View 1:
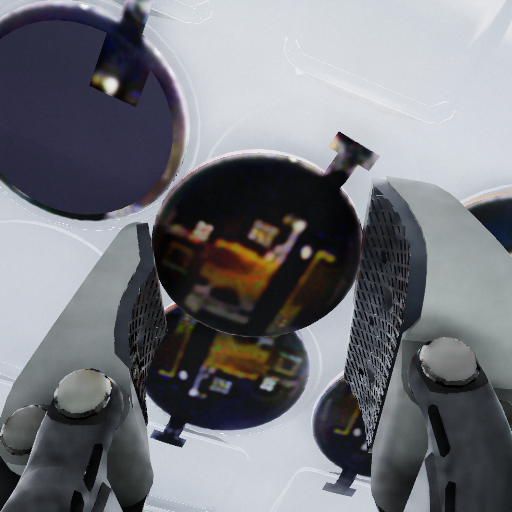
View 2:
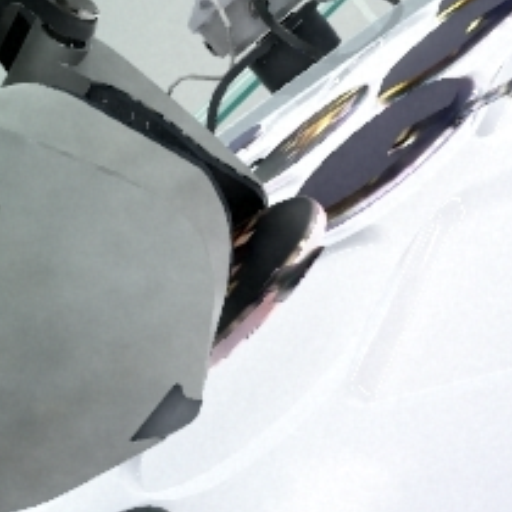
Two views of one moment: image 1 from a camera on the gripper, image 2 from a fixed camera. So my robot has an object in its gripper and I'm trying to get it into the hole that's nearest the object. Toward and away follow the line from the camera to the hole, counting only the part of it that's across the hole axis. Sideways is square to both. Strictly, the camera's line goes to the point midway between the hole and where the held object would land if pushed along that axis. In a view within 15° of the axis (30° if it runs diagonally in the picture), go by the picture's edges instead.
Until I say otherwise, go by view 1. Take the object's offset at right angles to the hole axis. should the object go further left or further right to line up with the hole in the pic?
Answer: further right

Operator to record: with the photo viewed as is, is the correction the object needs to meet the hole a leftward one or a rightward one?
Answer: Rightward

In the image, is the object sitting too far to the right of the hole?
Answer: No

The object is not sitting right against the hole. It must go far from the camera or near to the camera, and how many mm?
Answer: Near to the camera, by 8 mm.

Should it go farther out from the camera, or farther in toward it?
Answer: Farther in toward the camera, 8 mm.
